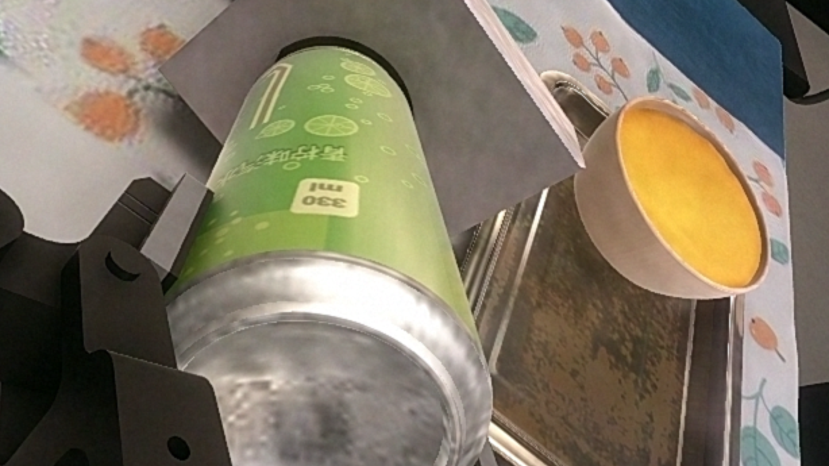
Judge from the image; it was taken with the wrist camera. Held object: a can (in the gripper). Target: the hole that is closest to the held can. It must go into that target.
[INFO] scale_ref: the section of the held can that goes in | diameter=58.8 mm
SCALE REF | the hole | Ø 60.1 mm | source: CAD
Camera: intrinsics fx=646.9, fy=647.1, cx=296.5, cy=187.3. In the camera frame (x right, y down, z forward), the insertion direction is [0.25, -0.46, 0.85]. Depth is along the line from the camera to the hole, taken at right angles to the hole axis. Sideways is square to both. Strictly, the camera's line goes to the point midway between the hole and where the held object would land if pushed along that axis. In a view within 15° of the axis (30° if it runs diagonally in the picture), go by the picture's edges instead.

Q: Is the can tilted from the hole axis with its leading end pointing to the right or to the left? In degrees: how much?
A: left, 8 degrees
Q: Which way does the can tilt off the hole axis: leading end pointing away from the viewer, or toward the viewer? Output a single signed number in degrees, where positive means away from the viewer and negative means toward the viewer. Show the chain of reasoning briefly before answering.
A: Leading end at (325,124)
50 mm back along its center line: (321,181)
If it were straight, that would be at (288,190)
The difference has a component of 22.3 px toward the viewer
At about 3.03 px/mm, that's 22.3 / 3.03 = 7.4 mm
Its rear end leans asin(7.4 / 50) = 9° that way, so its leading end points away from the viewer
Answer: 9
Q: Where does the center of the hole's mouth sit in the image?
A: (329,119)
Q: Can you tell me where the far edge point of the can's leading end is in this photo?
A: (291,188)
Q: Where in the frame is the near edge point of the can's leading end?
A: (363,54)
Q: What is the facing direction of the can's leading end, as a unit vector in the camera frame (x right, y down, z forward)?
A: [0.06, -0.41, 0.91]
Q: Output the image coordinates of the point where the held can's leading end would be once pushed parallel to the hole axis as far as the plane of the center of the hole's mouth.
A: (329,118)
